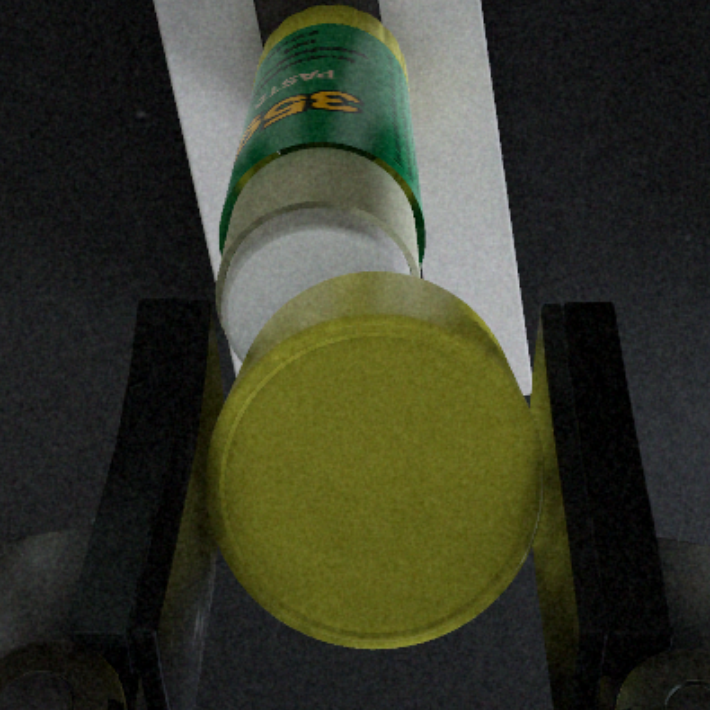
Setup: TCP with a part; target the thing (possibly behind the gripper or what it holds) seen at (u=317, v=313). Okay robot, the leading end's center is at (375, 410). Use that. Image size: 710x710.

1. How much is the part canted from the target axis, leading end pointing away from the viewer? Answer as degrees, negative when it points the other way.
+17
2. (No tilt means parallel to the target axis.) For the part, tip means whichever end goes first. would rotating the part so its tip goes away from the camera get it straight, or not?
no
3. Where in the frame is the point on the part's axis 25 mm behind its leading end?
(375, 473)
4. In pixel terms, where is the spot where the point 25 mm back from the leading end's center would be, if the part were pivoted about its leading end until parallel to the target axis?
(379, 547)
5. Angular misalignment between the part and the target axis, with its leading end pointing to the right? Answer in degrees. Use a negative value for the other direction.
+1
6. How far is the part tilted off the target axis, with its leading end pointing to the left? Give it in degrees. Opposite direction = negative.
-1
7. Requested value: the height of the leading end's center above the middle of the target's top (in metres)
0.0283 m
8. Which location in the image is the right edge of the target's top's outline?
(415, 315)
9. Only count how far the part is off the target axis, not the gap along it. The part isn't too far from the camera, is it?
No, it isn't.
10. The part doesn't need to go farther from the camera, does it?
Yes, it does.
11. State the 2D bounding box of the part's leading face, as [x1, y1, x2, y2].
[235, 270, 515, 547]
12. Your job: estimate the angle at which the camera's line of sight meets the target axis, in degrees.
26°
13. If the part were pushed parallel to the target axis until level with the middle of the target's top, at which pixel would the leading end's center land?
(373, 298)
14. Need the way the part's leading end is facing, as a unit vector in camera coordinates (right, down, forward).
[-0.02, -0.07, 1.00]
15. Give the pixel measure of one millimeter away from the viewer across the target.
7.1
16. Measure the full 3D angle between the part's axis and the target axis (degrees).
17°
